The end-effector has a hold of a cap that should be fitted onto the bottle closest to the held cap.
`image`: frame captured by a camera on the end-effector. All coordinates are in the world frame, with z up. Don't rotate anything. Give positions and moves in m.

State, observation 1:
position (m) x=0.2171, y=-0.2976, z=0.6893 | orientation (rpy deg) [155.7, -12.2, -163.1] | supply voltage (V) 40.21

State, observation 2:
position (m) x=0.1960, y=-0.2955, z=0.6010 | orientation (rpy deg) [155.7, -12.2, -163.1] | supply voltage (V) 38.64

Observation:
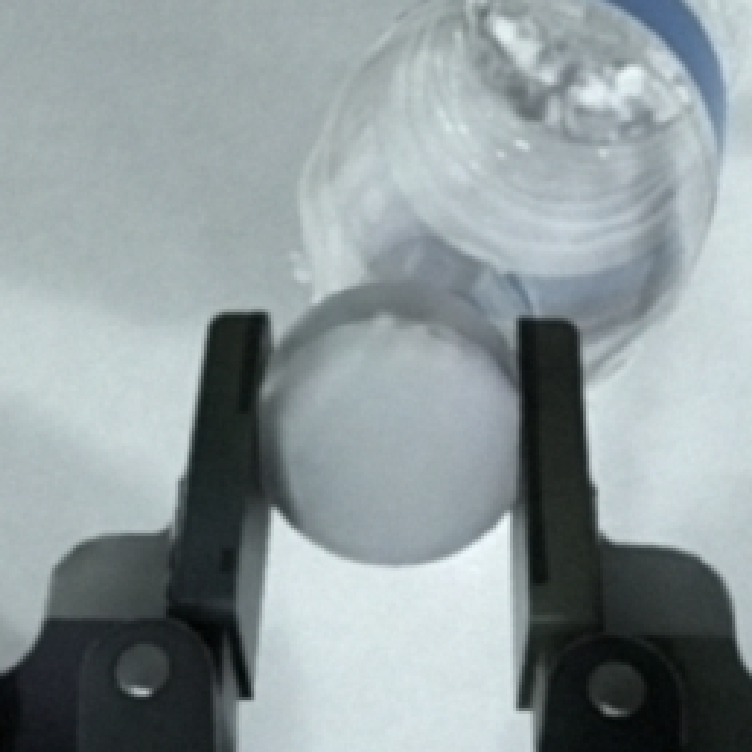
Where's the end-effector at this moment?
x=0.1960, y=-0.2955, z=0.6010
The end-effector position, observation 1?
x=0.2171, y=-0.2976, z=0.6893
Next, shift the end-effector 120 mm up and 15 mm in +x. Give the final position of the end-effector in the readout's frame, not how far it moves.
x=0.2110, y=-0.2955, z=0.7210
